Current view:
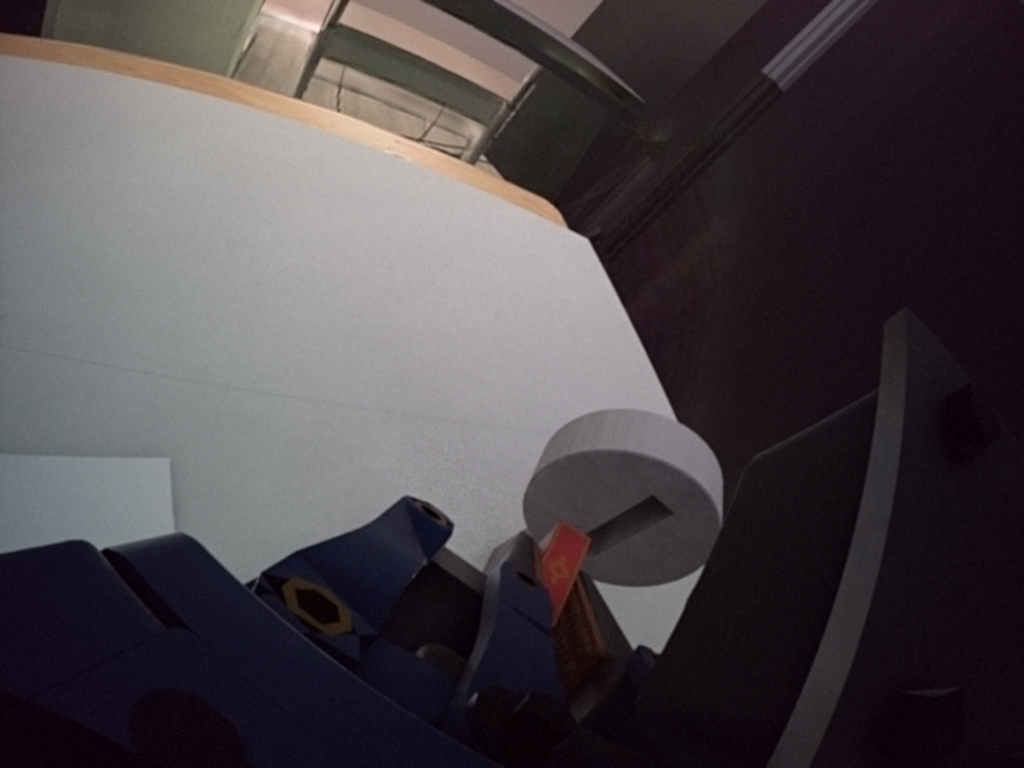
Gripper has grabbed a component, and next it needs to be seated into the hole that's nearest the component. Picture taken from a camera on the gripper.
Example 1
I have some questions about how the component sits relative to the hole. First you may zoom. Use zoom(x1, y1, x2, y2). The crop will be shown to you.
zoom(430, 340, 750, 660)
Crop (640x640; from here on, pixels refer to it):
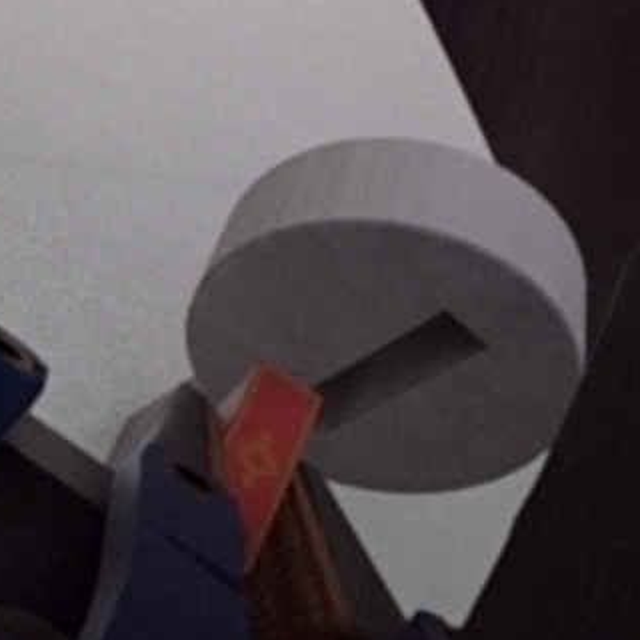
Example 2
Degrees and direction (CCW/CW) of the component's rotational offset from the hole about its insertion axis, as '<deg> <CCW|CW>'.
12 CCW
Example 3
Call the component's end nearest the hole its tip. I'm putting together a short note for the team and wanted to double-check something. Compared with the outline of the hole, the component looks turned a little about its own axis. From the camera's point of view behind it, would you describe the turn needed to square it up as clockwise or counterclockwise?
Clockwise
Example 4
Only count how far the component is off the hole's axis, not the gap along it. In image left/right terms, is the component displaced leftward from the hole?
Yes
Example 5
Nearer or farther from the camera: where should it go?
farther
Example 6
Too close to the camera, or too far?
Too close.
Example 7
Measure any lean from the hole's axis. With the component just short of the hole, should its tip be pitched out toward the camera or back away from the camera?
Out toward the camera
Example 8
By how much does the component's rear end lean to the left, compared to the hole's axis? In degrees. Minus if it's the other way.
+4
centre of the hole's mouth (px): [378, 378]
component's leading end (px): [222, 449]
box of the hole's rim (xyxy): [279, 309, 489, 435]
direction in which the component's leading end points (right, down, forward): [0.38, -0.43, 0.82]
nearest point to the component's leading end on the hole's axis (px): [339, 530]
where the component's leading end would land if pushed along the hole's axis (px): [278, 300]
